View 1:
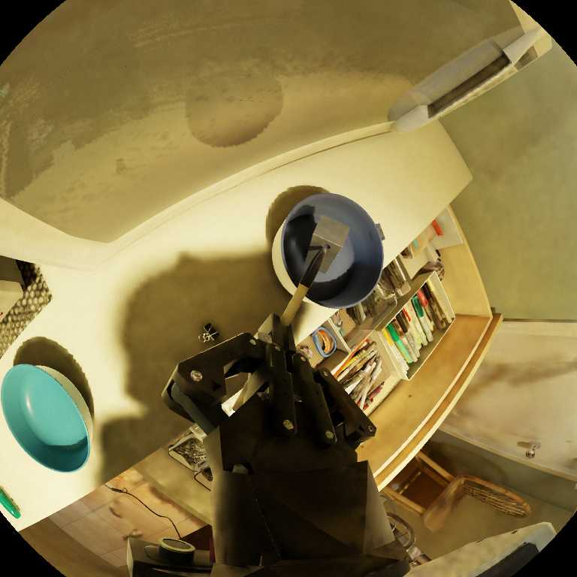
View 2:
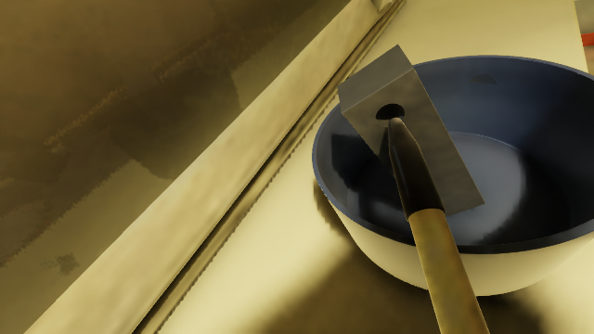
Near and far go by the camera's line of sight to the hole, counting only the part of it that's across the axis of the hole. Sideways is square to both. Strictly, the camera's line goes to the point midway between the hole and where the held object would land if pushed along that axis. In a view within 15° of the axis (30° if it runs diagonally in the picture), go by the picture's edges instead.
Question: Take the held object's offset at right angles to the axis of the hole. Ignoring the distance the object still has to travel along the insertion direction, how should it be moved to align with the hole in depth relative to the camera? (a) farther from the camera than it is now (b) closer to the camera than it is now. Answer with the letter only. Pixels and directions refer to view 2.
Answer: b
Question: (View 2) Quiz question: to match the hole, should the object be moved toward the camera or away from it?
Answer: Toward it
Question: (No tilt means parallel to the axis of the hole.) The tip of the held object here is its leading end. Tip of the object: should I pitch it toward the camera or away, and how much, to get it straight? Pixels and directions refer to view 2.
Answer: Away, 7°
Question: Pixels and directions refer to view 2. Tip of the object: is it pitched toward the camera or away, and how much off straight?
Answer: Toward, 7°
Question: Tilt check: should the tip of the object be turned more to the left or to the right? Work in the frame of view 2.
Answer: left
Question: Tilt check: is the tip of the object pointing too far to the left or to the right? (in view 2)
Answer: right
